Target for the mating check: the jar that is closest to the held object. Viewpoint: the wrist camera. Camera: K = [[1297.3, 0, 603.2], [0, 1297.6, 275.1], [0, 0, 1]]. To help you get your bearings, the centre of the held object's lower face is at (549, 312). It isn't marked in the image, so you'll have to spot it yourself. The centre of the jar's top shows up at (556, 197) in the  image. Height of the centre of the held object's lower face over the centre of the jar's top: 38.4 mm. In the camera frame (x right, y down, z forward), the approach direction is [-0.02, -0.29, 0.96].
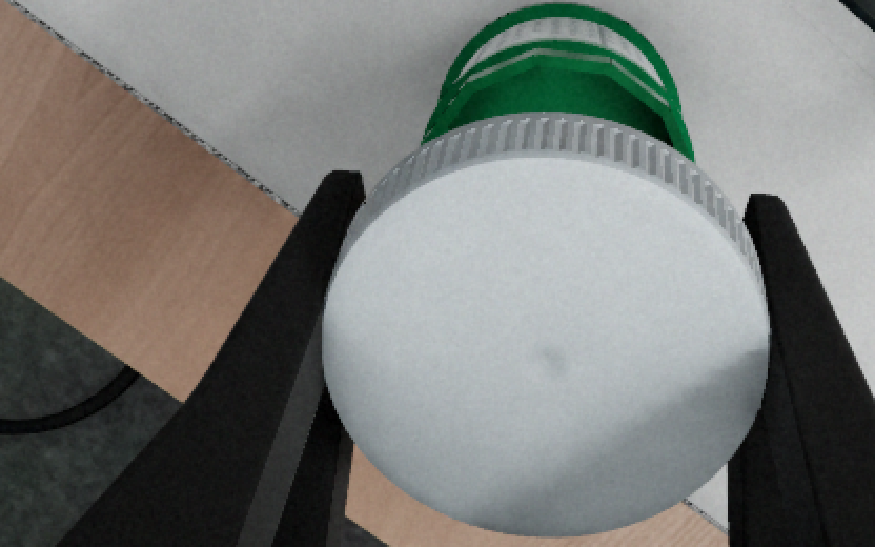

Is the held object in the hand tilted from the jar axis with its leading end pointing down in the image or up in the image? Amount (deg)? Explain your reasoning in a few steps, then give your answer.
Leading end at (549, 312)
10 mm back along its center line: (544, 369)
If it were straight, that would be at (548, 348)
The difference has a component of 21.5 px down in the image
At about 10.58 px/mm, that's 21.5 / 10.58 = 2.0 mm
Its tail end leans asin(2.0 / 10) = 12° that way, so its leading end points up in the image
Answer: Up, 12°
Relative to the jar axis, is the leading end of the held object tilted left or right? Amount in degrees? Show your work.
Leading end at (549, 312)
10 mm back along its center line: (544, 369)
If it were straight, that would be at (548, 348)
The difference has a component of 3.7 px left
At about 11.28 px/mm, that's 3.7 / 11.28 = 0.3 mm
Its tail end leans asin(0.3 / 10) = 2° that way, so its leading end points right
Answer: Right, 2°
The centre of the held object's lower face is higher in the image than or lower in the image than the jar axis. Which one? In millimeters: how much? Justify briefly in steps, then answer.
Leading end at (549, 312), jar at (556, 197)
Gap along the axis ≈ 38.4 mm
Pushed straight on, it lands at (554, 215)
Its miss has a component of 17.7 px down in the image
Scale that way ≈ 7.85 px/mm
Offset = 17.7 / 7.85 = 2.3 mm
Answer: Lower, 2.3 mm
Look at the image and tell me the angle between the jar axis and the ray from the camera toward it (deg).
13°
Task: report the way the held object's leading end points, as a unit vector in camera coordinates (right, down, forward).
[0.01, -0.48, 0.88]
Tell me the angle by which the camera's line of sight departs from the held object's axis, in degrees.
30°
